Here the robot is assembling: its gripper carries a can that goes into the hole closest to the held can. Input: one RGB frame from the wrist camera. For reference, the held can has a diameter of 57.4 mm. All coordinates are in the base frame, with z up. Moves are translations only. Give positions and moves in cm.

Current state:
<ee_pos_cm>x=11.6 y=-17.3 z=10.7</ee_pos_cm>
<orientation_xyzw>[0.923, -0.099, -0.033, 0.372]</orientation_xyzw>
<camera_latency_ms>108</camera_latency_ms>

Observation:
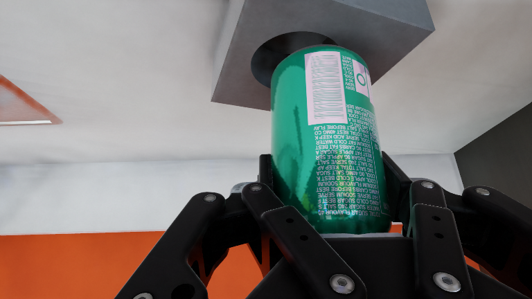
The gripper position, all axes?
x=11.6 y=-17.3 z=10.7

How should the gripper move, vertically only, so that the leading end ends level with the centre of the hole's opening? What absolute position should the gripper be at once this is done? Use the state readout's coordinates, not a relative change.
x=11.6 y=-17.3 z=9.8

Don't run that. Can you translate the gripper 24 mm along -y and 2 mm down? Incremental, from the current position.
x=0.0 y=-2.4 z=-0.2
